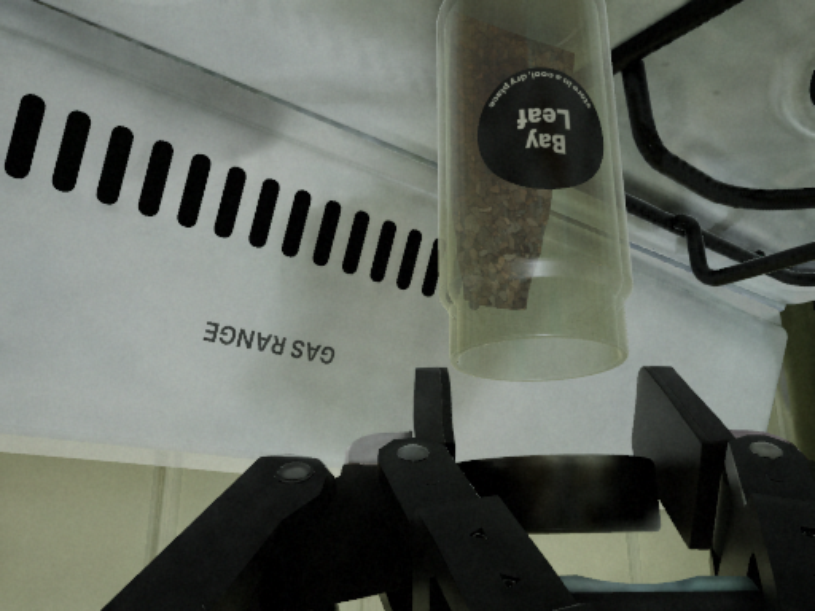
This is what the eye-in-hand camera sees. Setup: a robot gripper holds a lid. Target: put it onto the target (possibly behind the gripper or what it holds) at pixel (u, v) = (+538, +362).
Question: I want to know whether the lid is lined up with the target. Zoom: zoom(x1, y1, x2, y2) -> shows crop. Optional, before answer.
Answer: zoom(380, 280, 710, 610)
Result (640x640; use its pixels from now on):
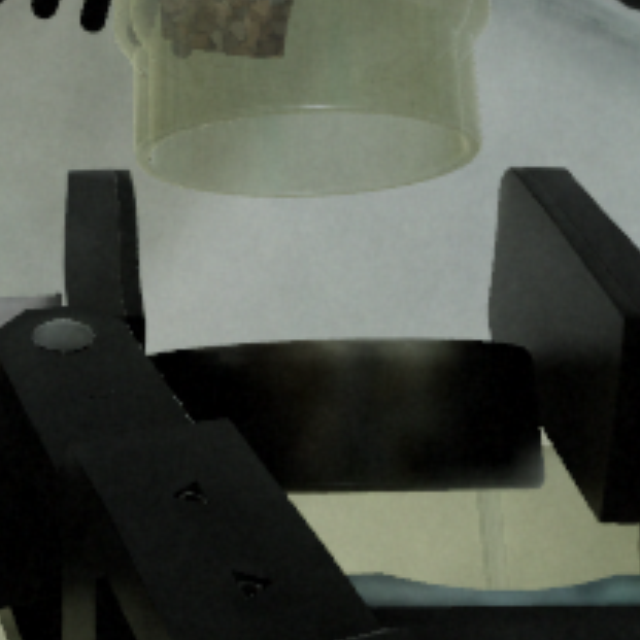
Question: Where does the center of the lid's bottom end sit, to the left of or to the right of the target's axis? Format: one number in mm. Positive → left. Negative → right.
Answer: -0.6
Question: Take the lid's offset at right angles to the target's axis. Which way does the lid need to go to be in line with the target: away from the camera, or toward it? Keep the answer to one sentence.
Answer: It needs to go toward the camera.
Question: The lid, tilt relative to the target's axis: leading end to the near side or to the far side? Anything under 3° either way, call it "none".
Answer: none
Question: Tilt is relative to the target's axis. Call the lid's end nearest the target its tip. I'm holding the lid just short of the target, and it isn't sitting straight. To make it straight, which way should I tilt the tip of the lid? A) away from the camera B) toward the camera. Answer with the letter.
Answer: A
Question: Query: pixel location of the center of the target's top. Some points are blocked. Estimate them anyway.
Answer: (306, 159)
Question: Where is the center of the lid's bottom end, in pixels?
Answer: (321, 357)
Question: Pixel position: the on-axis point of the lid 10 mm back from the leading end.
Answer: (327, 453)
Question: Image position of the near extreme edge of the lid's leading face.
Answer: (320, 338)
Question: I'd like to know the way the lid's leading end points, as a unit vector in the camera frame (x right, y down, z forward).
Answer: [-0.02, -0.96, 0.29]
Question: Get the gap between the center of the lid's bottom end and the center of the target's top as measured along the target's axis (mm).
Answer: 21.3
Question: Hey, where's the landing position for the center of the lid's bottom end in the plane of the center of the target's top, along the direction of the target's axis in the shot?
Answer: (311, 166)
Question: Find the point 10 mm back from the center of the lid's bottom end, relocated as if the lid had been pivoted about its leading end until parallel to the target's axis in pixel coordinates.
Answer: (326, 453)
